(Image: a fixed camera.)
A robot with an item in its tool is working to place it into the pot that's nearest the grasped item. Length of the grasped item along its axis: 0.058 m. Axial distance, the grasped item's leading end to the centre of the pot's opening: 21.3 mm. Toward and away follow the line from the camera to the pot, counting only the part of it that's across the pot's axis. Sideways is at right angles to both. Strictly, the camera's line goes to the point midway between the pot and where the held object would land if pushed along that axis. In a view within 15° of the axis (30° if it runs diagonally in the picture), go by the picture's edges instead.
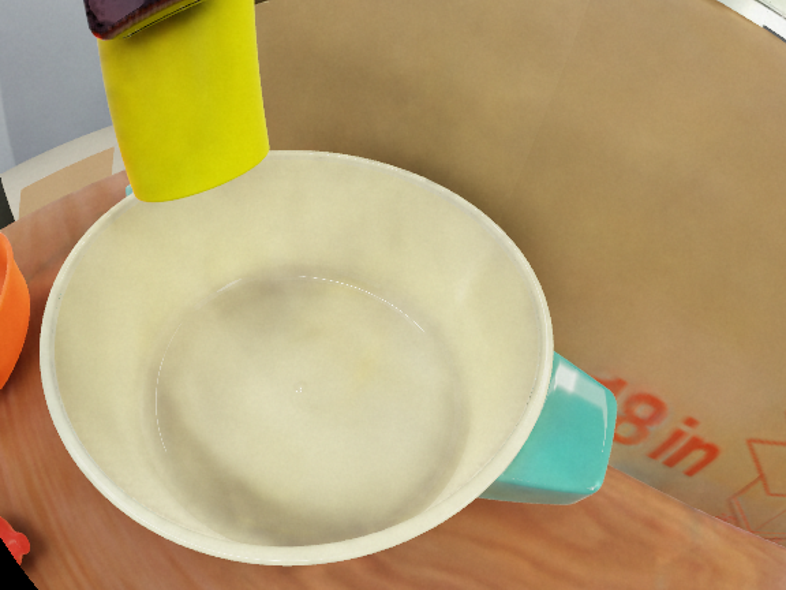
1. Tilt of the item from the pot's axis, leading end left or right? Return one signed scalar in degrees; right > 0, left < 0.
9.6
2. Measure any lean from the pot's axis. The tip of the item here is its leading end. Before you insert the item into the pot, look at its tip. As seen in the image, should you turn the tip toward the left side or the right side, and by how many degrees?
The left side, 9.6 degrees
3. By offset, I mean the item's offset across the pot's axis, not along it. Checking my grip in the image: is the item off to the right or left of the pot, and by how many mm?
Left, 17.9 mm
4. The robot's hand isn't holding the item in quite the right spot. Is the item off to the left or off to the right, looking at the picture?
It's off to the left.
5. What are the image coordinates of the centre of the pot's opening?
(289, 254)
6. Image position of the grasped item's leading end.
(200, 166)
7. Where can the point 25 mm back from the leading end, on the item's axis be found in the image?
(177, 42)
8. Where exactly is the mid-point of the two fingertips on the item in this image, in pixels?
(205, 12)
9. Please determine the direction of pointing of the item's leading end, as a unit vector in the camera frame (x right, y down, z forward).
[-0.04, 0.79, 0.62]
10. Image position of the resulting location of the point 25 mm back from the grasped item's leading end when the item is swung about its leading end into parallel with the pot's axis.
(197, 38)
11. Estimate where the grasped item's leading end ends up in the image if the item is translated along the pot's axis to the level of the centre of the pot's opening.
(212, 252)
